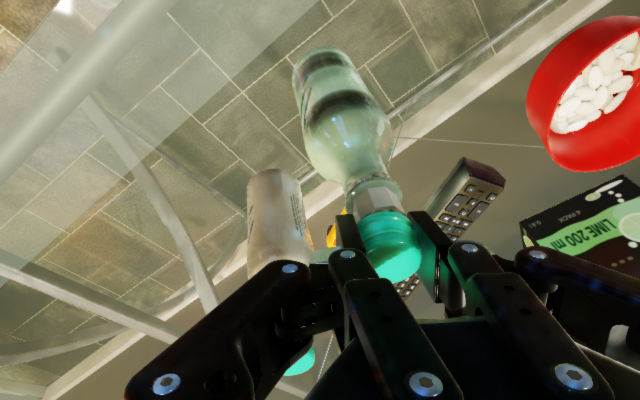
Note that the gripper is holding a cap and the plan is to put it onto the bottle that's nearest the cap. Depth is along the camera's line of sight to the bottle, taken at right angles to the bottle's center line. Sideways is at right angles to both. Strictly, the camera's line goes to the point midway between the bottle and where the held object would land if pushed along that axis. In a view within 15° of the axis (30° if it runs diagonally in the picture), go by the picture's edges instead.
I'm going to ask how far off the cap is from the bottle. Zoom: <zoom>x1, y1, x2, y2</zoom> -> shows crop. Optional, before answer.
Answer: <zoom>320, 180, 420, 280</zoom>
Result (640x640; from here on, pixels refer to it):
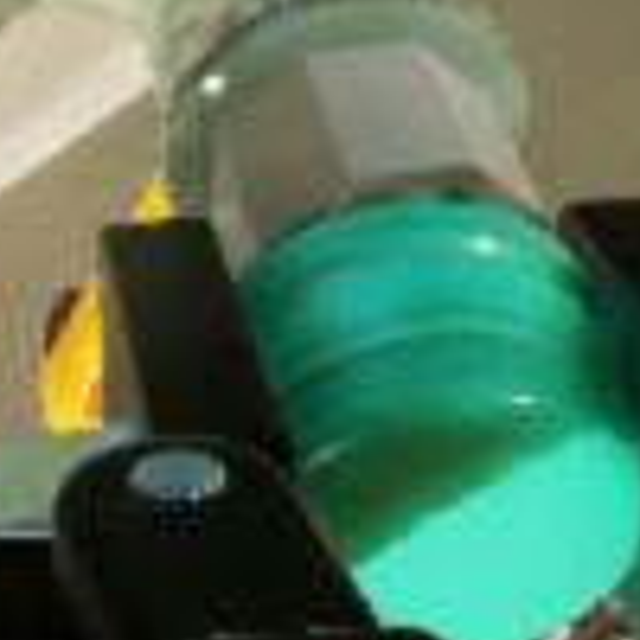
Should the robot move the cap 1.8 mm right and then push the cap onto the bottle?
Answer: No. Swing the cap's tail end 5.6 deg right, pivoting on its leading end. Then make that move, and guide it straight on.
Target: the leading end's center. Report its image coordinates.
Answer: (396, 345)
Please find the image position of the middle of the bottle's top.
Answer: (401, 282)
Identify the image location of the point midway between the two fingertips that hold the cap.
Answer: (381, 338)
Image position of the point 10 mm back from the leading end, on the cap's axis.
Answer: (425, 462)
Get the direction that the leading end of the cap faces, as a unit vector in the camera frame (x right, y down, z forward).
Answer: [-0.06, -0.65, 0.76]
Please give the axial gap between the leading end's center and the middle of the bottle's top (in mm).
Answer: 5.1
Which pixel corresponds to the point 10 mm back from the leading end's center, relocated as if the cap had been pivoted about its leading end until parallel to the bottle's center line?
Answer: (440, 457)
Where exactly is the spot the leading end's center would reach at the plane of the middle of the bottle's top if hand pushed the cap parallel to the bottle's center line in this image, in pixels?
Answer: (375, 292)
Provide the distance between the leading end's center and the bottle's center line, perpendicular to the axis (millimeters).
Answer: 1.8
